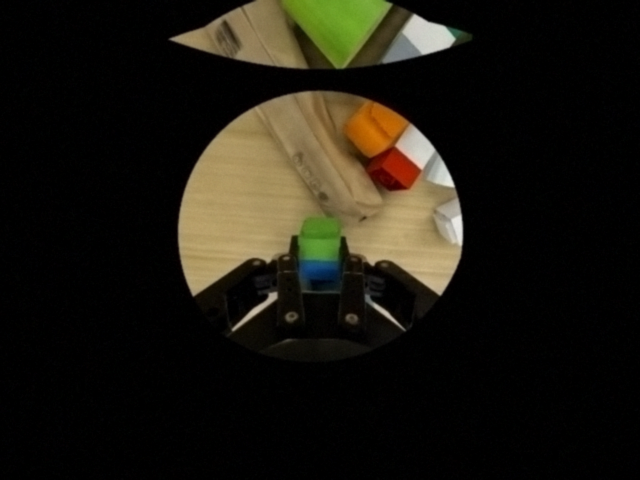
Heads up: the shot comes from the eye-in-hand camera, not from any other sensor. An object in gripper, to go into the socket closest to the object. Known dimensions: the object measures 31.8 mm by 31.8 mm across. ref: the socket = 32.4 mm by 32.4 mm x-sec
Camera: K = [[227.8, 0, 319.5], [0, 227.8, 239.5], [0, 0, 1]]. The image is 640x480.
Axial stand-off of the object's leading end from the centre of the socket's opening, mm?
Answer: 11.6 mm

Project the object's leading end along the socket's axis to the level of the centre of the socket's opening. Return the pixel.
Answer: x=323, y=278

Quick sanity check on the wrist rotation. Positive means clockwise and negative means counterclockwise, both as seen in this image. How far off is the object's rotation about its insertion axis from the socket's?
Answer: 6.6°

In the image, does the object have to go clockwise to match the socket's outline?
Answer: No.

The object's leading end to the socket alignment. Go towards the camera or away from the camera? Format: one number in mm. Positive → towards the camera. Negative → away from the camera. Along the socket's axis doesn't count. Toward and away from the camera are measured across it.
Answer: -0.4

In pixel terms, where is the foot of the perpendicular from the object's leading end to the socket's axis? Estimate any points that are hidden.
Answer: x=321, y=267

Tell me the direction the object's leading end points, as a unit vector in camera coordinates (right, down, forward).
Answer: [0.01, 0.87, 0.49]

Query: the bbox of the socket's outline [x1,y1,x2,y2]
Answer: [306, 265, 344, 293]

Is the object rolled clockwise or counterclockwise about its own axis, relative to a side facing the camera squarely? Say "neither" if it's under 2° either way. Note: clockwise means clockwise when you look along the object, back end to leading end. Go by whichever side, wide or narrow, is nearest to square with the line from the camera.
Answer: clockwise

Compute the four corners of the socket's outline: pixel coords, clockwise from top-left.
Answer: x=307, y=271, x=340, y=265, x=344, y=286, x=306, y=293

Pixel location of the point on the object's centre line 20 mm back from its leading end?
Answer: x=320, y=249

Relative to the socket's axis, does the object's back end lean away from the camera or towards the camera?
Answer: towards

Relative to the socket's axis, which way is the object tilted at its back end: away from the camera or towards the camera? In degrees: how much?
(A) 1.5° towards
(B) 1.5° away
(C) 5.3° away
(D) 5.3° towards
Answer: D

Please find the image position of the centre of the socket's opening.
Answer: x=324, y=278

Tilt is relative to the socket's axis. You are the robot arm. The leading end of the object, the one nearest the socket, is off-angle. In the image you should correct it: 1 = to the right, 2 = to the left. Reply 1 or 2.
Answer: 1

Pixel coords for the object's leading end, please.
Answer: x=321, y=268
